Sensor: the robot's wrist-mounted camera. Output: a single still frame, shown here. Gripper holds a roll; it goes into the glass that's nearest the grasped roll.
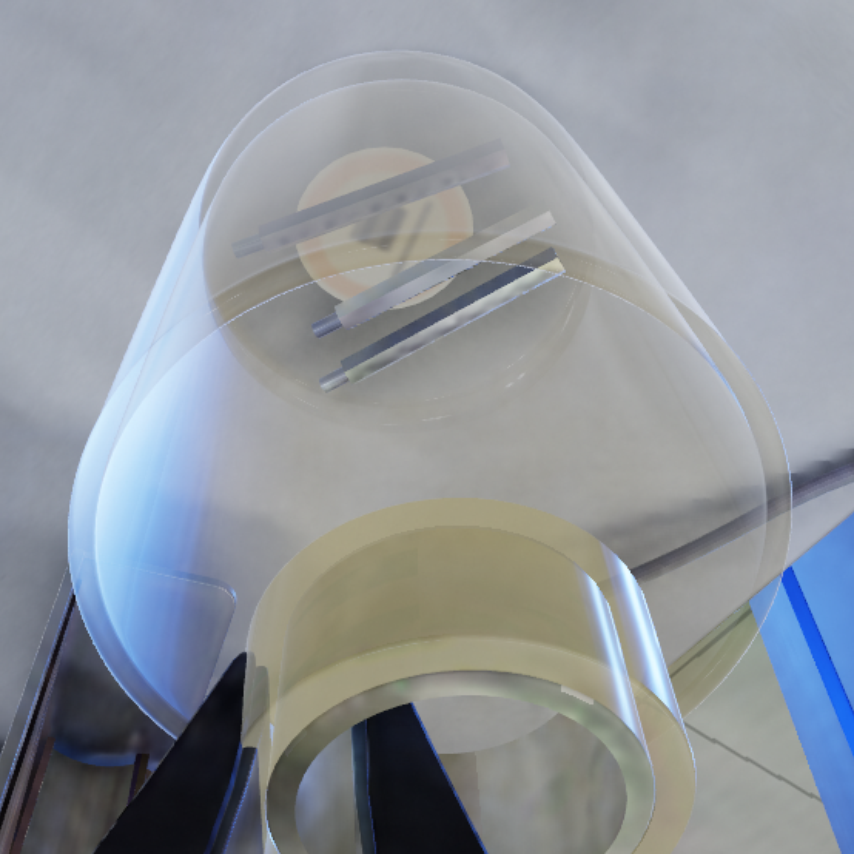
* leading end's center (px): [450, 656]
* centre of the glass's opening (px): [437, 563]
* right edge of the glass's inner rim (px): [770, 521]
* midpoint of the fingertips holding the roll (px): [311, 691]
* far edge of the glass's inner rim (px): [465, 792]
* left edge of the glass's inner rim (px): [100, 605]
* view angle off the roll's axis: 47°
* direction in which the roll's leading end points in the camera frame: [-0.03, -0.44, 0.90]
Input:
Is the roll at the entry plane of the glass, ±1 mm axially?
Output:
no
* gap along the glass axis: 11 mm
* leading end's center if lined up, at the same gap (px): [446, 634]
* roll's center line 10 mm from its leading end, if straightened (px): [460, 738]
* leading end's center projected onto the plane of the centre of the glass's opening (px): [441, 583]
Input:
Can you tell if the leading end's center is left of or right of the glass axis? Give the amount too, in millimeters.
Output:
0 mm
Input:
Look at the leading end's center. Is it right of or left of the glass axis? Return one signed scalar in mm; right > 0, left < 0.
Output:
0
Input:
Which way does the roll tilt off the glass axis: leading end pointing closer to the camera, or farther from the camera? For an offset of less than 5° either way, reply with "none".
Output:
none
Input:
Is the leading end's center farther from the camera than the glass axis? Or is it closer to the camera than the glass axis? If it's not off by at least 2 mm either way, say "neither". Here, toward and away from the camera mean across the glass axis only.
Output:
farther
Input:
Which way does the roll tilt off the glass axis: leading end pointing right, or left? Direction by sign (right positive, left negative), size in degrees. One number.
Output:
+2
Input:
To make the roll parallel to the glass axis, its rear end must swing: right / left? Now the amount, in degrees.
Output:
2° right
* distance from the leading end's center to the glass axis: 3 mm
